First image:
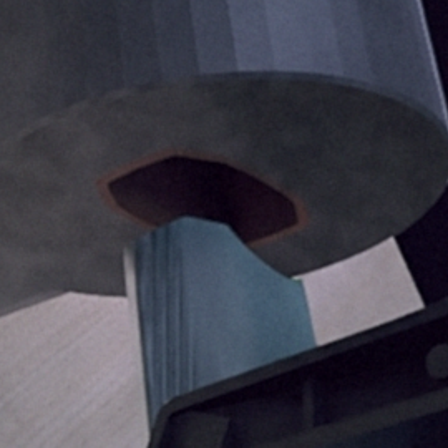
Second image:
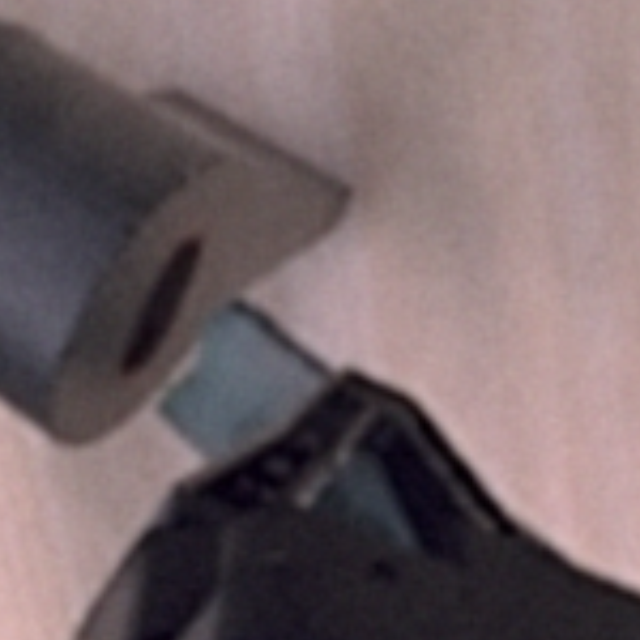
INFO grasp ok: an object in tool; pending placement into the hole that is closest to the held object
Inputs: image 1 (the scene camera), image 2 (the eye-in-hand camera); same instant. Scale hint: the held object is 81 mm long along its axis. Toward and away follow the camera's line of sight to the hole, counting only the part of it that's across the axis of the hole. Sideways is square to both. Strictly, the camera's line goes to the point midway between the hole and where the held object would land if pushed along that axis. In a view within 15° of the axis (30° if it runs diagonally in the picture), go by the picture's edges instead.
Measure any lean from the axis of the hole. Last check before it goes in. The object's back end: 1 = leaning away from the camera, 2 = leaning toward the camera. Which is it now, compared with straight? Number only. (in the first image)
2

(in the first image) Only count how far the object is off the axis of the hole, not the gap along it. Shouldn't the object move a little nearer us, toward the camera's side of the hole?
No

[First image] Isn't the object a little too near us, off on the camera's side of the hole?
Yes

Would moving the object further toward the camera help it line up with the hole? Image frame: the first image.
No
